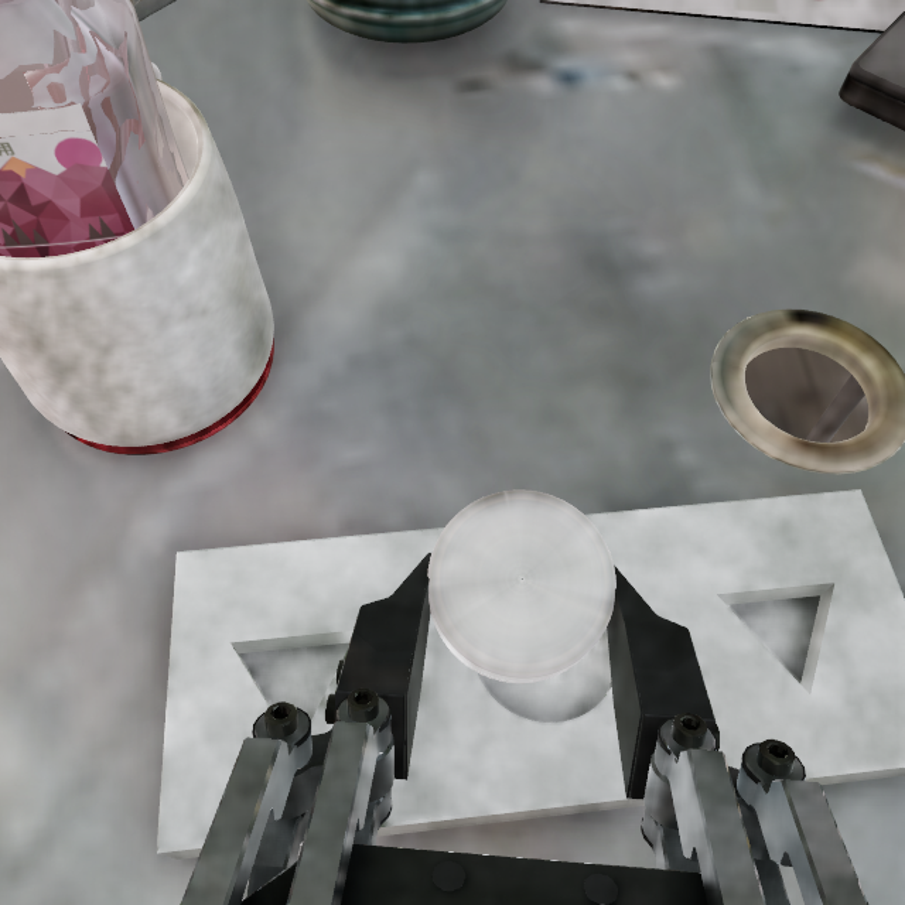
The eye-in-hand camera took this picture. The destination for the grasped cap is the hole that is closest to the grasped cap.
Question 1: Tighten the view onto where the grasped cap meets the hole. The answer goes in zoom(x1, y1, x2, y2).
zoom(350, 460, 720, 830)
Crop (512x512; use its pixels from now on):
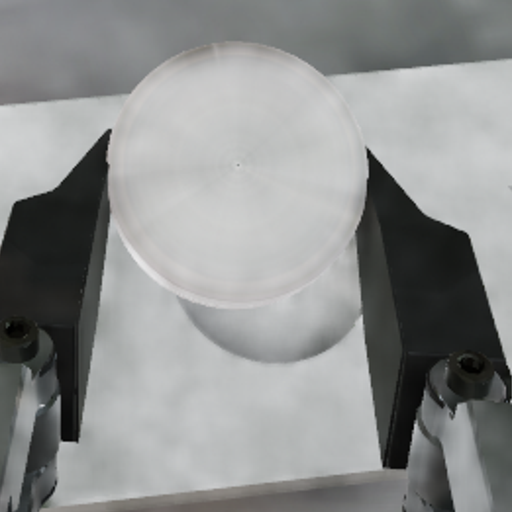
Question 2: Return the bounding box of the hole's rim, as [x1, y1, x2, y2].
[168, 164, 372, 363]
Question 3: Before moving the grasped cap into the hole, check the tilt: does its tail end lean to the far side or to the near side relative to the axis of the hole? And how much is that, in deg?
Near side, 13°
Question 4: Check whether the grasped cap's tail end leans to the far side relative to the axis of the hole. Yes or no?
No
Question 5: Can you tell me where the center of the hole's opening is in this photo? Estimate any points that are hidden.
[270, 259]
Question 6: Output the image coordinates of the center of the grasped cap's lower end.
[232, 181]
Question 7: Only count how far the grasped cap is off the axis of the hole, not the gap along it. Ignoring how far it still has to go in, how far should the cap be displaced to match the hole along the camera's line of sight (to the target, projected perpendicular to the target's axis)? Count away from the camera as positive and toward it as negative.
+6.4 mm
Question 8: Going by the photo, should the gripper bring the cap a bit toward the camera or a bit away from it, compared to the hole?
A bit away from the camera, 6.4 mm.
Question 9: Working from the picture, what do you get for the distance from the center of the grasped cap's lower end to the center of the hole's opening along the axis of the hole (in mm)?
52.5 mm
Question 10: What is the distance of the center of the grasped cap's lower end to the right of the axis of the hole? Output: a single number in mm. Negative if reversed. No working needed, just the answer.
-11.2
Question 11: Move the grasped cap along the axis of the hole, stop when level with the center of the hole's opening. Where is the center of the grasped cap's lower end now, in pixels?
[211, 270]
